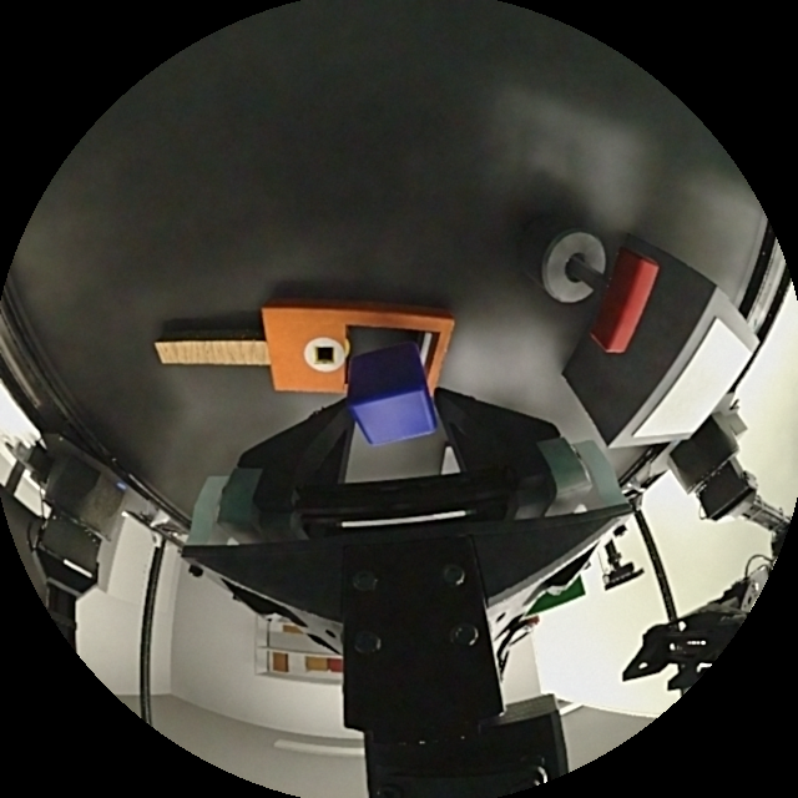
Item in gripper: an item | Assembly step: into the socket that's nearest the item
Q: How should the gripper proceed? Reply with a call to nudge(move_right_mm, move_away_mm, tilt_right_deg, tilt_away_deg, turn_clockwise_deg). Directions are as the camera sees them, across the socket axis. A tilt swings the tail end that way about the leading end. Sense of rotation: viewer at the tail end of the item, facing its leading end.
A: nudge(0.3, -5.8, 0, 1, 22)

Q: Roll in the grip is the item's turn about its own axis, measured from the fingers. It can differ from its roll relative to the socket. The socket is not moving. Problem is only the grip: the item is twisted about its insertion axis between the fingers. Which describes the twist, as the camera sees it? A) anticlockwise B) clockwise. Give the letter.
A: A

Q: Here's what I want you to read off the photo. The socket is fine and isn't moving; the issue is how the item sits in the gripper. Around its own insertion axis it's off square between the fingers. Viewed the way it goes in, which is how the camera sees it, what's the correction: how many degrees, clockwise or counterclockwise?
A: 11 degrees clockwise

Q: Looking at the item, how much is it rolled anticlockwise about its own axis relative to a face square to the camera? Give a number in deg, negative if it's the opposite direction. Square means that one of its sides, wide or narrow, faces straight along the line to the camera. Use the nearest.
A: 11

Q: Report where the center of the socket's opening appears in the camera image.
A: (389, 358)

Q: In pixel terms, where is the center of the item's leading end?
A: (390, 371)

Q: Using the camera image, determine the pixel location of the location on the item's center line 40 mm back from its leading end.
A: (395, 419)

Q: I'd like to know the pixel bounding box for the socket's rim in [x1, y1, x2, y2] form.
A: [344, 324, 440, 387]

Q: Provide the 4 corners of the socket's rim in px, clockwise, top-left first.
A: (345, 324), (440, 331), (425, 387), (344, 383)

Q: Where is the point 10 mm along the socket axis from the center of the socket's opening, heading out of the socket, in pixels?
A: (390, 368)

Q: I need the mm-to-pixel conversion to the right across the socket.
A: 1.6

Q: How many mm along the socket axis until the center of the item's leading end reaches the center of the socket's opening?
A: 5.2 mm

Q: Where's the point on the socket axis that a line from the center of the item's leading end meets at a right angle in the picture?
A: (389, 363)

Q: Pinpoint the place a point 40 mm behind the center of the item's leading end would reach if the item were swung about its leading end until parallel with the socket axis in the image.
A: (394, 420)

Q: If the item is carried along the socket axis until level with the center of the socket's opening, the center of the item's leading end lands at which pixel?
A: (389, 366)
